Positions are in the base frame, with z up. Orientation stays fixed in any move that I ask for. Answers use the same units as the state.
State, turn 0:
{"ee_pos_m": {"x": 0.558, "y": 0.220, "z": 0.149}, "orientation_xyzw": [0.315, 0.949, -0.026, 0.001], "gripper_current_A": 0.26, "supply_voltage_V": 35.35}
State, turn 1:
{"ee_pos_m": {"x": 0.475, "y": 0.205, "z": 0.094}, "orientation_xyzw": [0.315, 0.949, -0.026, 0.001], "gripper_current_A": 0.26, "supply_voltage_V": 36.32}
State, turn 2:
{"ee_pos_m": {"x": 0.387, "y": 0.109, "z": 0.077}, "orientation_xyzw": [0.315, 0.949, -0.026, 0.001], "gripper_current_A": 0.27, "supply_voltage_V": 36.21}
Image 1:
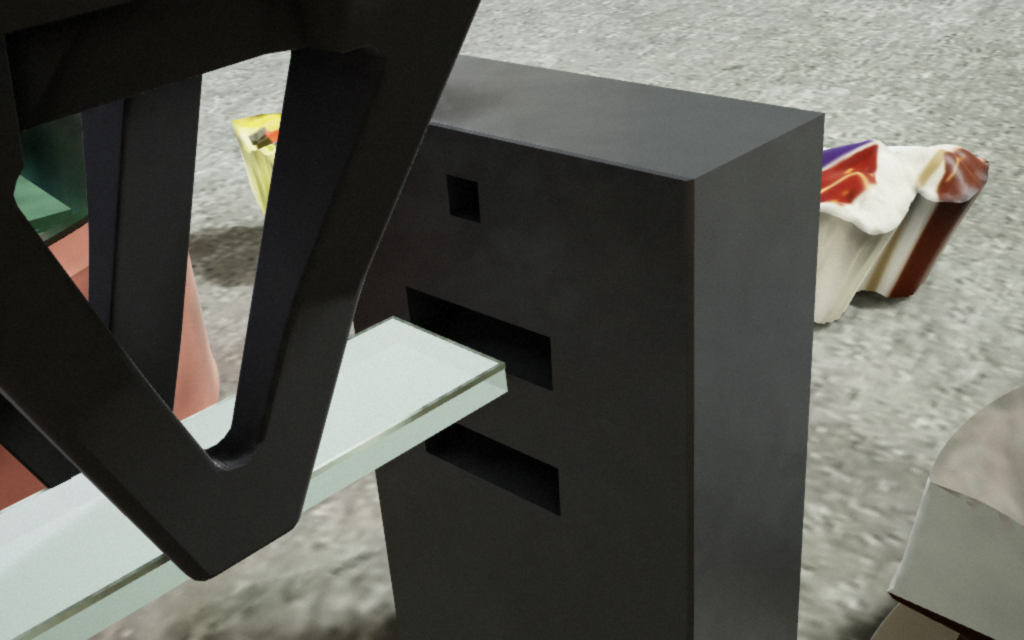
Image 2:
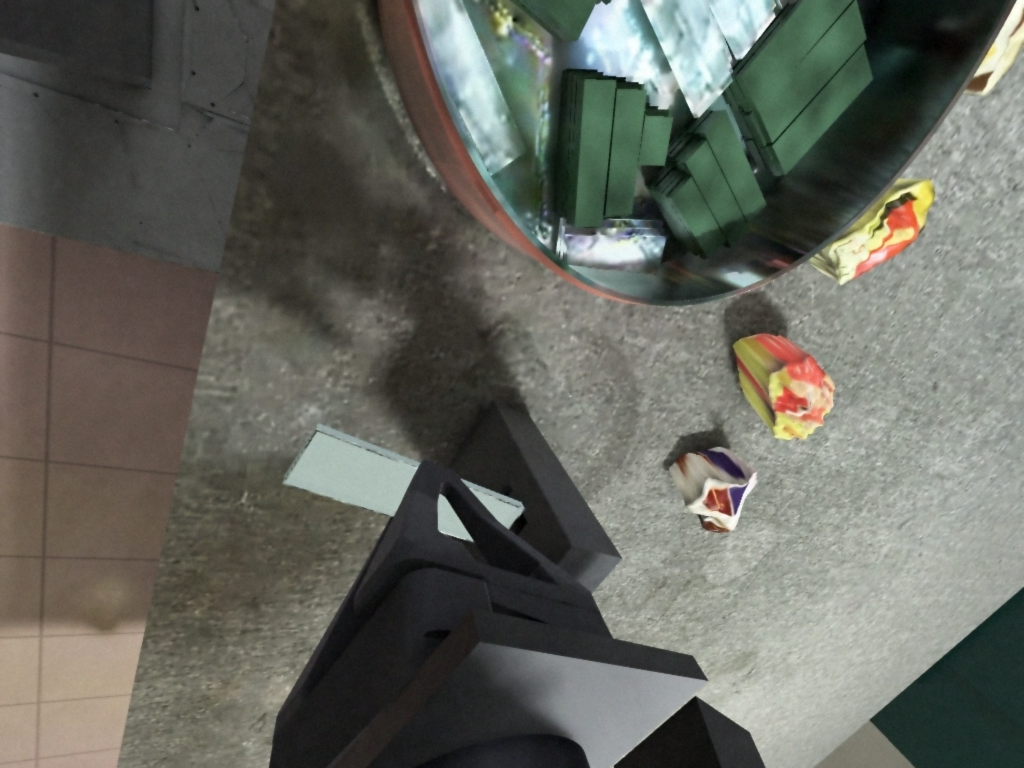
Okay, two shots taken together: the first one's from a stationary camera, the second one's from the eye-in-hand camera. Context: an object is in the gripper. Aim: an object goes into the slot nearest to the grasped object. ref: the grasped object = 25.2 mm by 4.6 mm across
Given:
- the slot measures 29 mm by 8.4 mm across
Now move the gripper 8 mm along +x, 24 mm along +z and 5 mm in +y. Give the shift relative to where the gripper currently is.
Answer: {"x": 0.008, "y": 0.005, "z": 0.024}
